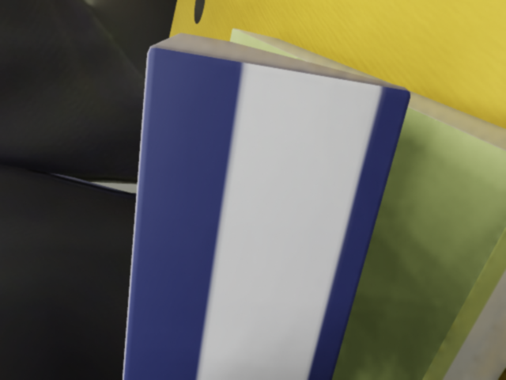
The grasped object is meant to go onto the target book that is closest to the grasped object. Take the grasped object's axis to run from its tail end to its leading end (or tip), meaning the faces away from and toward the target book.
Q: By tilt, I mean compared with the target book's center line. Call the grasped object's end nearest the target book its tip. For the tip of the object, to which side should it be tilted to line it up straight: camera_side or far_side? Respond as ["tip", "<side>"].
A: ["tip", "far_side"]
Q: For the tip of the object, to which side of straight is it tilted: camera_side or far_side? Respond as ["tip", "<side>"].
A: ["tip", "camera_side"]
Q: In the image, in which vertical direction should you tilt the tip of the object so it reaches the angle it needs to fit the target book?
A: Up
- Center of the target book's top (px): (270, 194)
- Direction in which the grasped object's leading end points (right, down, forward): [0.98, 0.10, 0.20]
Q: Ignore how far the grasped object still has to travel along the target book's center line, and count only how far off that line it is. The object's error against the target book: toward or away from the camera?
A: Toward
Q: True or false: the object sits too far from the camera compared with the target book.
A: False
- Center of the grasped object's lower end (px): (234, 218)
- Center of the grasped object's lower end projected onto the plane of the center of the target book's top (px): (296, 220)
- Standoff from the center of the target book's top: 34.1 mm
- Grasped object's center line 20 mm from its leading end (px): (192, 215)
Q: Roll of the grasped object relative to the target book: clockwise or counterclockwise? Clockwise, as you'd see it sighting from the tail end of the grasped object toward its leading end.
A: Counterclockwise
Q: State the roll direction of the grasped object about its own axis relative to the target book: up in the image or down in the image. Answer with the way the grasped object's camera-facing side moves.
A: Up
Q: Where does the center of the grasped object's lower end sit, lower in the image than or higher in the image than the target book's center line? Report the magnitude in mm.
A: Lower, 13.7 mm
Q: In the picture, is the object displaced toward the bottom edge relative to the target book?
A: Yes
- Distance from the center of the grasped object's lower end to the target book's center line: 34.6 mm
